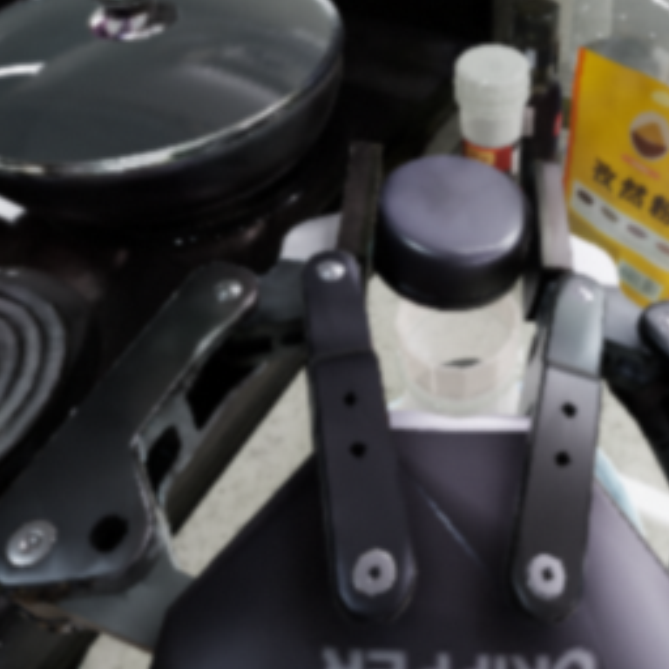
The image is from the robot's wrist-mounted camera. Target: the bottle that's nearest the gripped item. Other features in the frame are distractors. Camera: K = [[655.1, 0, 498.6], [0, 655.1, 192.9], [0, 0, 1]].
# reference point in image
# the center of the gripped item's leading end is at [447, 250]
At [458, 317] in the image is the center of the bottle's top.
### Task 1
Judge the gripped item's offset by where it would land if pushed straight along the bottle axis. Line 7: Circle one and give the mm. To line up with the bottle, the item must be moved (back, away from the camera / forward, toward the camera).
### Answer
Forward, toward the camera, 4.4 mm

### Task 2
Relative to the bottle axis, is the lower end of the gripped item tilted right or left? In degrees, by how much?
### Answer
9.2 degrees left

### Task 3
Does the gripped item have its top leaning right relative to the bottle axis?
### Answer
yes

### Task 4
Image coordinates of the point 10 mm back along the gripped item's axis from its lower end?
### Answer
[452, 223]

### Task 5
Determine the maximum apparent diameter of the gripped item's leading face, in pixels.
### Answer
156

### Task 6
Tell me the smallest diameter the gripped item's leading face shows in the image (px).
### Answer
113

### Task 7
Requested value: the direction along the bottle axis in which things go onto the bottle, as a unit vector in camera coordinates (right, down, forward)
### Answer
[-0.02, 0.73, 0.68]

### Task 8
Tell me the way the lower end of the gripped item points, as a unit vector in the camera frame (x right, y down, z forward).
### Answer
[-0.18, 0.73, 0.65]

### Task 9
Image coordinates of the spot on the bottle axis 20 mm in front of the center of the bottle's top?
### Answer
[457, 271]

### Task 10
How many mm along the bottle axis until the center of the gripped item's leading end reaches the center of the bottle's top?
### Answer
23.9 mm

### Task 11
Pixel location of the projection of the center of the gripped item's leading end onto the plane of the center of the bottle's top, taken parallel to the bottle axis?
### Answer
[450, 305]

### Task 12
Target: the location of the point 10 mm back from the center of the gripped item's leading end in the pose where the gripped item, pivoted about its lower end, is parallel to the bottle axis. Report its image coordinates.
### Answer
[446, 223]

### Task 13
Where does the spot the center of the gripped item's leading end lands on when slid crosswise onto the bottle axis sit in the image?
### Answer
[456, 262]
